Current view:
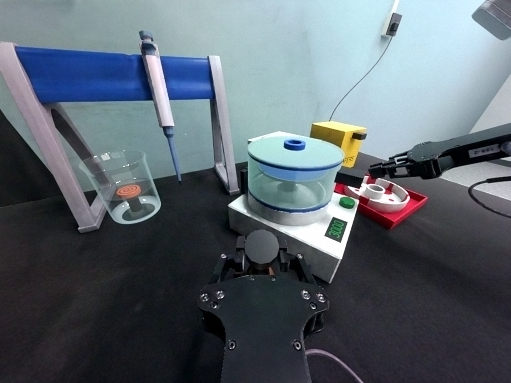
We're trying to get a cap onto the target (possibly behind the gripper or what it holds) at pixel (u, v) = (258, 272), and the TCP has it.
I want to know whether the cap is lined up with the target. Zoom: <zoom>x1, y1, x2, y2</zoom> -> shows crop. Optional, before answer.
<zoom>200, 200, 300, 300</zoom>
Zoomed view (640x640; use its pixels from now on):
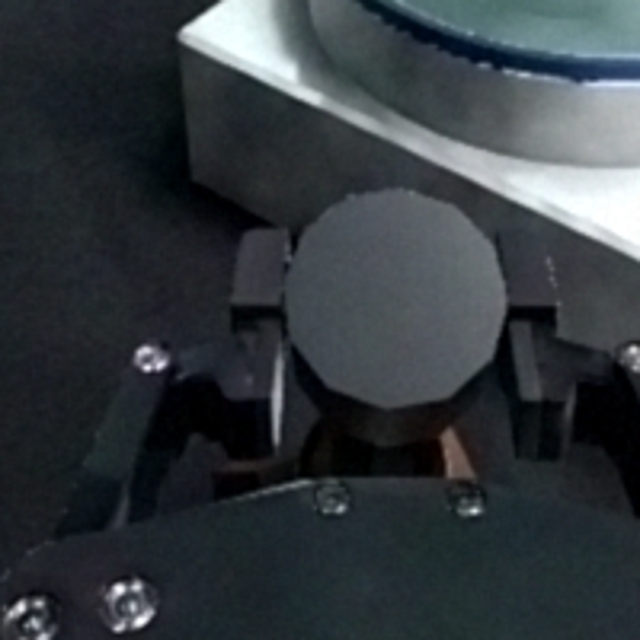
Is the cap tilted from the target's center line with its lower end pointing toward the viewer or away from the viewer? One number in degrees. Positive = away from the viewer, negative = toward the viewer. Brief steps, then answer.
If it were straight, the cap would be seen about 38° from end-on
It's seen about 18° from end-on
Its upper end leans 38 - 18 = 20° toward the viewer, so its lower end points away from the viewer
=> 20
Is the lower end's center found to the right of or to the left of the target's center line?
right
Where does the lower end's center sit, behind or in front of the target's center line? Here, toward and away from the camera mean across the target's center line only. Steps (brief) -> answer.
Lower end at [391, 338], target at [373, 460]
Gap along the axis ≈ 11.6 mm
Pushed straight on, it lands at [389, 381]
Its miss has a component of 80.6 px away from the viewer
Scale that way ≈ 5.28 px/mm
Offset = 80.6 / 5.28 = 15.3 mm
=> behind
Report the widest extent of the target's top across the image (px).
150
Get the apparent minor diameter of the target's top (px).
139
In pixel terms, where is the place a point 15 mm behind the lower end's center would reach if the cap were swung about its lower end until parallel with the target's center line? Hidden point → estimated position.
[394, 278]
